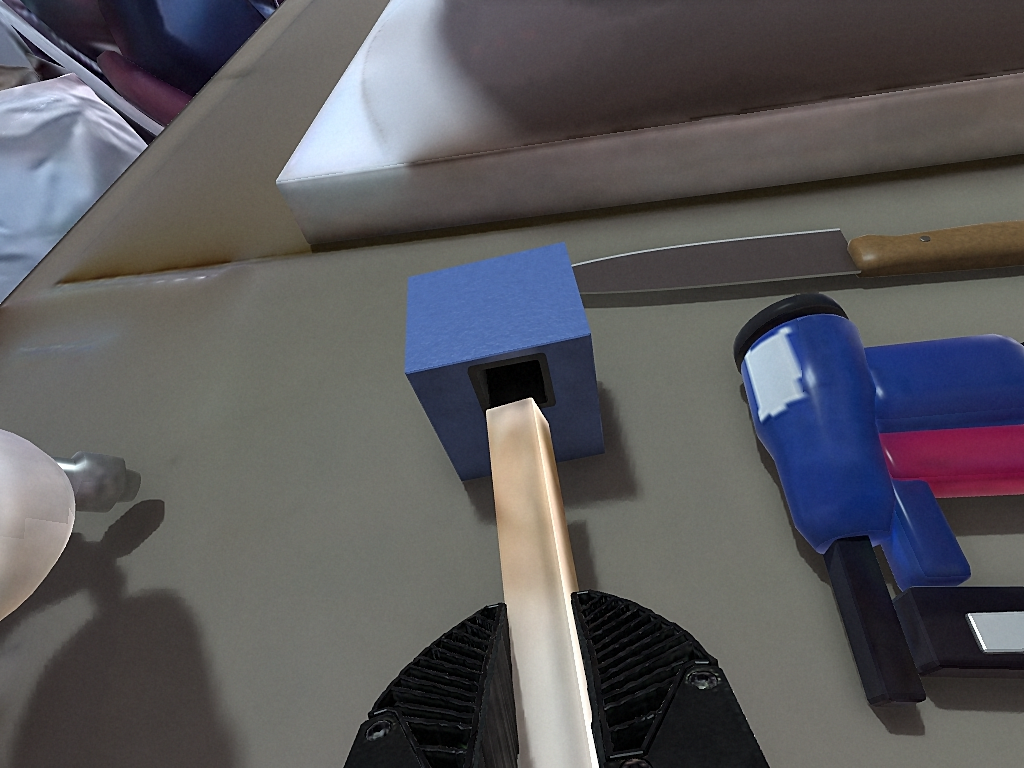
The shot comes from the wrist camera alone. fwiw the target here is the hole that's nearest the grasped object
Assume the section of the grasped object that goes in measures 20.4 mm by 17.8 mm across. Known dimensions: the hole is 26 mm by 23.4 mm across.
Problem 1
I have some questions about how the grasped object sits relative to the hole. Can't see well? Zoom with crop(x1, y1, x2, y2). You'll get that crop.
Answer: crop(380, 210, 720, 550)
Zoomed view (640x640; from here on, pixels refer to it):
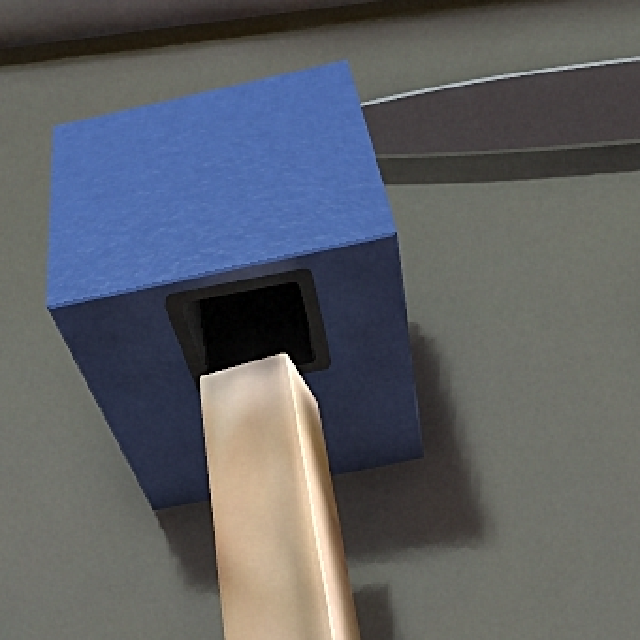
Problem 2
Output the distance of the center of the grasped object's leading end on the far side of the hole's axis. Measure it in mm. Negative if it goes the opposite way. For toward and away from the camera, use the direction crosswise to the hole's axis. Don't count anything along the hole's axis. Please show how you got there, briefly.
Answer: Leading end at [258, 386], hole at [251, 333]
Gap along the axis ≈ 14.3 mm
Pushed straight in, it lands at [251, 331]
Its miss has a component of 2.8 px towards the camera
Scale that way ≈ 3.26 px/mm
Offset = 2.8 / 3.26 = 0.9 mm
=> -0.9
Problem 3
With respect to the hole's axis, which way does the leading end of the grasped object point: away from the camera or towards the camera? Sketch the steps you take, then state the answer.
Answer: Leading end at [258, 386]
30 mm back along its center line: [278, 530]
If it were straight, that would be at [277, 523]
The difference has a component of 7.8 px away from the camera
At about 2.95 px/mm, that's 7.8 / 2.95 = 2.6 mm
Its rear end leans asin(2.6 / 30) = 5° that way, so its leading end points towards the camera
=> Towards
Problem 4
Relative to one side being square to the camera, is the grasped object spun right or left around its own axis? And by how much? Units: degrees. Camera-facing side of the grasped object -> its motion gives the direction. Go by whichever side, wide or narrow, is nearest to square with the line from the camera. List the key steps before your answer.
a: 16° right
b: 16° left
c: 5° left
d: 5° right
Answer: Across its leading end, its midline runs from [216, 399] to [301, 374]
Square to the camera, that would run from [213, 393] to [304, 380]
So it's rolled about 16° left
=> b
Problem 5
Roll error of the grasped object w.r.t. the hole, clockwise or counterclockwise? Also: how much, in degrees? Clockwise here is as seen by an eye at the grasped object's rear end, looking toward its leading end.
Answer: 10° counterclockwise
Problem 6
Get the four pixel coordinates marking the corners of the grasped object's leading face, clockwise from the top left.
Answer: [196, 374], [285, 347], [317, 398], [234, 422]
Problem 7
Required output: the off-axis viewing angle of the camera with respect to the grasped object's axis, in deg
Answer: 57
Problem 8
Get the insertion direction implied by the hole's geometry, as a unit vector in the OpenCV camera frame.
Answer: [-0.10, -0.75, 0.66]
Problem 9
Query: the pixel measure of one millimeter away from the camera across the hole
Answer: 3.2
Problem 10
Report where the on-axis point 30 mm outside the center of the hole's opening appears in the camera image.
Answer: [268, 457]
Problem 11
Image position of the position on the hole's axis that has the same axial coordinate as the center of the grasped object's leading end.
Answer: [259, 389]
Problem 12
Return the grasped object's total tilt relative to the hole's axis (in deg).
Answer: 5
